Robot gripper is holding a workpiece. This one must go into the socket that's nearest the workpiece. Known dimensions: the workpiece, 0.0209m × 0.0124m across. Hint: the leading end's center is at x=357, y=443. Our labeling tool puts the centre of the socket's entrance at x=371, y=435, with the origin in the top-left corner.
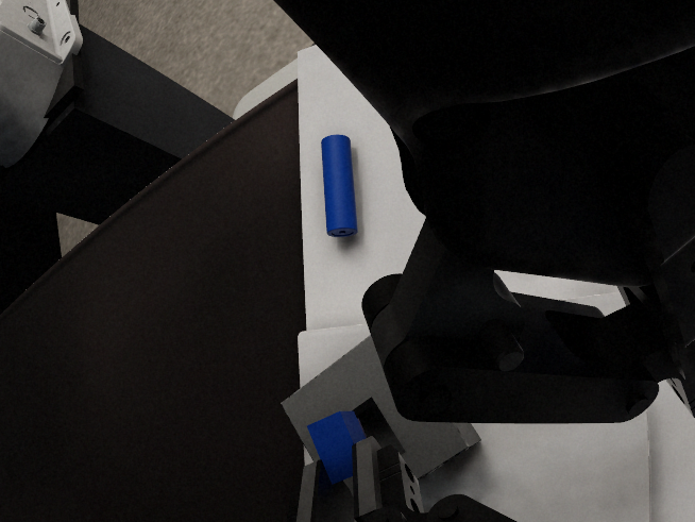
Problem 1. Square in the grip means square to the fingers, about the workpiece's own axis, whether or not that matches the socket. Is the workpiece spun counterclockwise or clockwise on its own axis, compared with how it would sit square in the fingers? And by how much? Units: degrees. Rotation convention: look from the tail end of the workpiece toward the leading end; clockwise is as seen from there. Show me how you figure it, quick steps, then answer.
Across its leading end, its midline runs from x=349, y=422 to x=366, y=463
Square in the fingers, that would run from x=348, y=423 to x=366, y=463
So it's rolled about 1° clockwise
Answer: Clockwise, 1 degree
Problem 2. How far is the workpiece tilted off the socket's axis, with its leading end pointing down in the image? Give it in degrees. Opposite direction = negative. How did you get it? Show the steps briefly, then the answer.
Leading end at x=357, y=443
20 mm back along its center line: x=340, y=447
If it were straight, that would be at x=332, y=449
The difference has a component of 0.7 px up in the image
At about 2.99 px/mm, that's 0.7 / 2.99 = 0.2 mm
Its tail end leans asin(0.2 / 20) = 1° that way, so its leading end points down in the image
Answer: 1
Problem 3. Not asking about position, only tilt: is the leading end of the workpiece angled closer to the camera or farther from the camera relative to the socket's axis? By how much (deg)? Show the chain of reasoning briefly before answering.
If it were straight, the workpiece would be seen about 26° from end-on
It's seen about 16° from end-on
Its tail end leans 26 - 16 = 10° closer to the camera, so its leading end points farther from the camera
Answer: Farther, 10 degrees
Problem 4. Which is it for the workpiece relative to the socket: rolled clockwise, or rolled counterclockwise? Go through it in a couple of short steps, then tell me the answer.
Across its leading end, its midline runs from x=349, y=422 to x=366, y=463
Matched to the socket, that would run from x=346, y=424 to x=369, y=462
So it's rolled about 9° clockwise
Answer: Clockwise
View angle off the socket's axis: 24 degrees
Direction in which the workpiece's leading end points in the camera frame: [0.29, 0.19, 0.94]
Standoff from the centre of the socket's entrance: 13.7 mm
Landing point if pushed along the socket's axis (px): x=372, y=439
